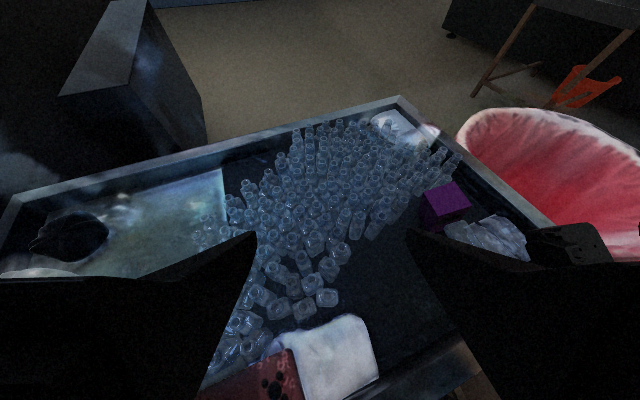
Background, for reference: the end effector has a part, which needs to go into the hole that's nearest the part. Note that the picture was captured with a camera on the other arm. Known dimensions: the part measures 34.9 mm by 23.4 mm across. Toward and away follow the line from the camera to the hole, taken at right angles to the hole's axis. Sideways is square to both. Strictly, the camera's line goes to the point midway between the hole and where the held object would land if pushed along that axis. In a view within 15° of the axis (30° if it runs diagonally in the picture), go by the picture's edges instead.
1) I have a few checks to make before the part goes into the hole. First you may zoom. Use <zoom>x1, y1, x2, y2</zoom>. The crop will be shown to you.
<zoom>410, 180, 510, 280</zoom>
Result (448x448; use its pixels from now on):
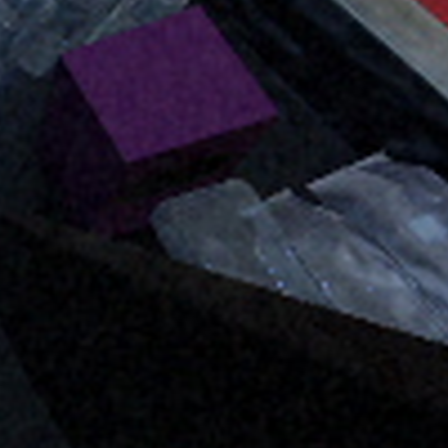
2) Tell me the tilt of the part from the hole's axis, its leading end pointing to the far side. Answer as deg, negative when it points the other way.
1
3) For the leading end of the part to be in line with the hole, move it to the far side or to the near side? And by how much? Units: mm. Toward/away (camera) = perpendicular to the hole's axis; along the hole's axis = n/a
Hard to tell from this view: probably between 20.0 mm to the near side and 9.0 mm to the far side. A closer look or another angle would help.
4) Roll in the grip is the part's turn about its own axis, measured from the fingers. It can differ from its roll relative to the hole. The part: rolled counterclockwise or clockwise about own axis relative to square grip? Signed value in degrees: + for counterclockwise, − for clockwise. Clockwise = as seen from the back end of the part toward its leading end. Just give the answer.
25
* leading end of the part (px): [194, 197]
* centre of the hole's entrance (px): [174, 177]
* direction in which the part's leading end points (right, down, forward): [-0.20, -0.83, 0.53]
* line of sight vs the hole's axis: 76 degrees
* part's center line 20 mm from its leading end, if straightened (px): [224, 243]
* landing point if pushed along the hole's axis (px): [179, 174]
